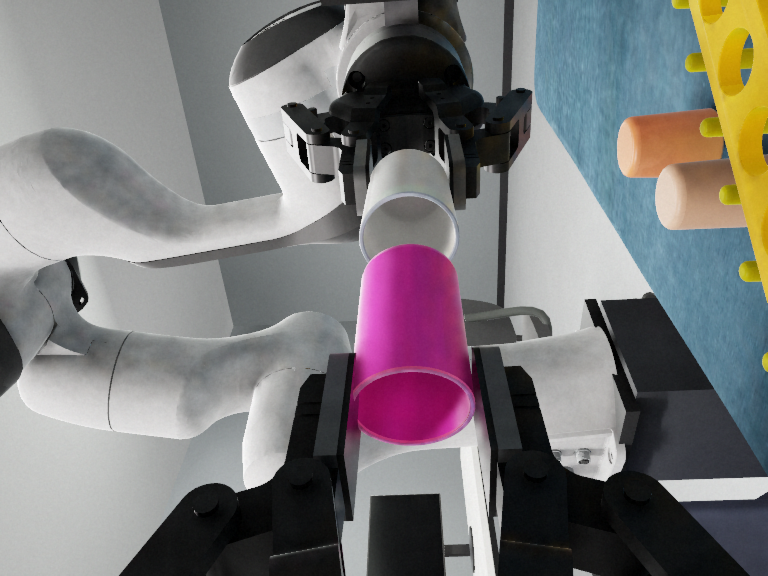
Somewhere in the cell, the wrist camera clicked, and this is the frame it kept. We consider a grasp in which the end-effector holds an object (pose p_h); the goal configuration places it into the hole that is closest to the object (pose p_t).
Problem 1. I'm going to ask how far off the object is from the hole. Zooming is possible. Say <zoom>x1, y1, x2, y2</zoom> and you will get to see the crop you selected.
<zoom>190, 160, 550, 520</zoom>
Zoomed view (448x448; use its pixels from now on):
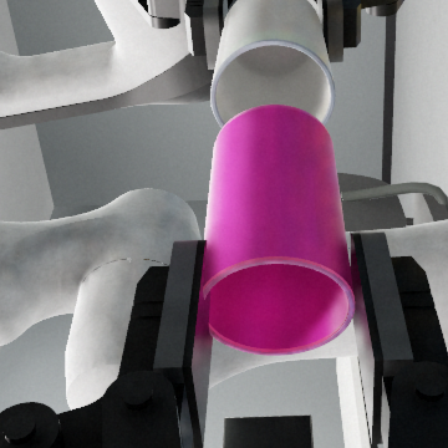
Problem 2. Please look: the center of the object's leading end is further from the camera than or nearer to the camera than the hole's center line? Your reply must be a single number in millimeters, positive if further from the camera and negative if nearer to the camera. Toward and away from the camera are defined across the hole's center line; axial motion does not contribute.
-3.7
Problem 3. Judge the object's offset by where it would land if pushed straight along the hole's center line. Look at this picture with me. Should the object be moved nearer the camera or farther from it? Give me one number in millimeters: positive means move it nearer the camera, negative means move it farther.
-3.7 mm
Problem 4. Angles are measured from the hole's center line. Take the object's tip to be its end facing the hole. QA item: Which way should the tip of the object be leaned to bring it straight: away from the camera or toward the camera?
The tip should be leaned 11° away from the camera.
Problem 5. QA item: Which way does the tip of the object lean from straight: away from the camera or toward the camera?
The tip leans 11° toward the camera.
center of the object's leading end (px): x=273, y=142
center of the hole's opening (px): x=272, y=98
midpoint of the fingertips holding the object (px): x=280, y=288
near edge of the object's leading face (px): x=271, y=100
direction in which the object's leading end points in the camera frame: [0.00, -0.68, 0.73]
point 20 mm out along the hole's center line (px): x=274, y=133
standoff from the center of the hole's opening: 31.4 mm
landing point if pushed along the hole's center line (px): x=270, y=87
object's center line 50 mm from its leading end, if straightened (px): x=278, y=269
